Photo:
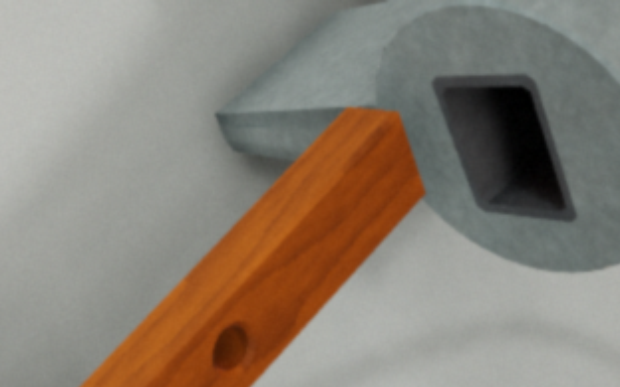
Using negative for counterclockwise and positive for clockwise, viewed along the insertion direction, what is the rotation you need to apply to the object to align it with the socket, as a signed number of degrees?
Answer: -7°

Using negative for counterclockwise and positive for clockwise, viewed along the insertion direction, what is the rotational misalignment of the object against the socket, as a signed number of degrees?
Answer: +7°

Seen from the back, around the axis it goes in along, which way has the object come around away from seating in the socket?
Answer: Clockwise

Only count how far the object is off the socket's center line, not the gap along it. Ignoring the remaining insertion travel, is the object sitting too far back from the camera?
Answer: Yes.

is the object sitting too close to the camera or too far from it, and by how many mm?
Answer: too far from the camera, 7.1 mm

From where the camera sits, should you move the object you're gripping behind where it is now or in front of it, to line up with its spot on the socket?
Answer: In front

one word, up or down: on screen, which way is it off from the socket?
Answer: up

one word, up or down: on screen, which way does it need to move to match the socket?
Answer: down

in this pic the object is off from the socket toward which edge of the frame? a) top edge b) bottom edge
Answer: a

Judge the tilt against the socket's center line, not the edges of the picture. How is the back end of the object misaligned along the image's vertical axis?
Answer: Tilted down
